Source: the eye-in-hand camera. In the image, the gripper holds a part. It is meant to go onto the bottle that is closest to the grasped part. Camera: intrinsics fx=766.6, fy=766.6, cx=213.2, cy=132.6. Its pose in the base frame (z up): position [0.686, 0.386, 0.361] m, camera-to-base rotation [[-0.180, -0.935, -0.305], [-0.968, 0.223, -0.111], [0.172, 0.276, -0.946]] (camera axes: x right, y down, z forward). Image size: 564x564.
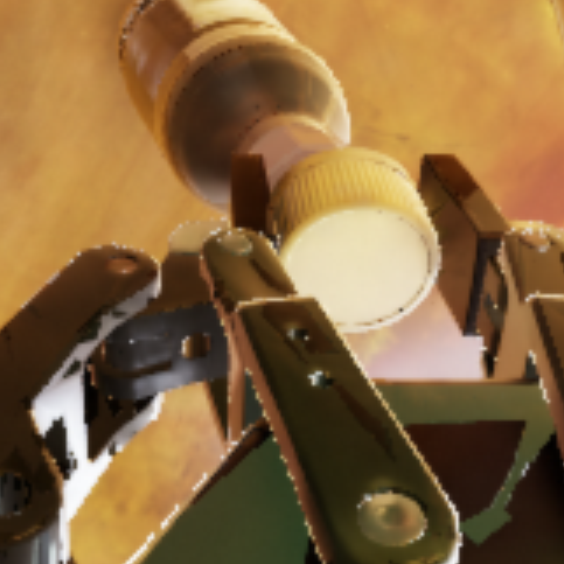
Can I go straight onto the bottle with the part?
No. Swing the part's back end 9 degrees to the right and 12 degrees toward the top of the picture, pivoting on its leading end. Shift the part 3.5 mm to the left and 0.9 mm toward the top of the picture. Then slide it straight on.
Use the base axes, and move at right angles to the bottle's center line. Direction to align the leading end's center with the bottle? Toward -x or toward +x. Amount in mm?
1.5 mm +x
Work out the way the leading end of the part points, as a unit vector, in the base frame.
[0.17, -0.19, -0.97]
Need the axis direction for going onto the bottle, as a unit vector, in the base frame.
[0.00, 0.00, -1.00]
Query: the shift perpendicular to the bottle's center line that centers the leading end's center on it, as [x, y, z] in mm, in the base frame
[1.5, 3.3, 0.0]
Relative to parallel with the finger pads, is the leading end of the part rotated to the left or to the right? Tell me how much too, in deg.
0 degrees
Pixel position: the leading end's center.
[341, 214]
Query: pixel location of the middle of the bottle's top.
[316, 199]
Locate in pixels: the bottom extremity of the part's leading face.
[335, 276]
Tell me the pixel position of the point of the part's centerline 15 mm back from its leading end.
[353, 257]
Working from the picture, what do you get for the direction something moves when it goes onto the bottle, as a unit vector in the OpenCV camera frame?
[-0.17, -0.28, 0.95]
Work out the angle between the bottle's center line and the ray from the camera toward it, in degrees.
27
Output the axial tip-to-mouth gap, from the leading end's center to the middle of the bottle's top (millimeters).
7.1
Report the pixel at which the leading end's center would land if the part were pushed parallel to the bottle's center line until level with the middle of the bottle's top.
[331, 202]
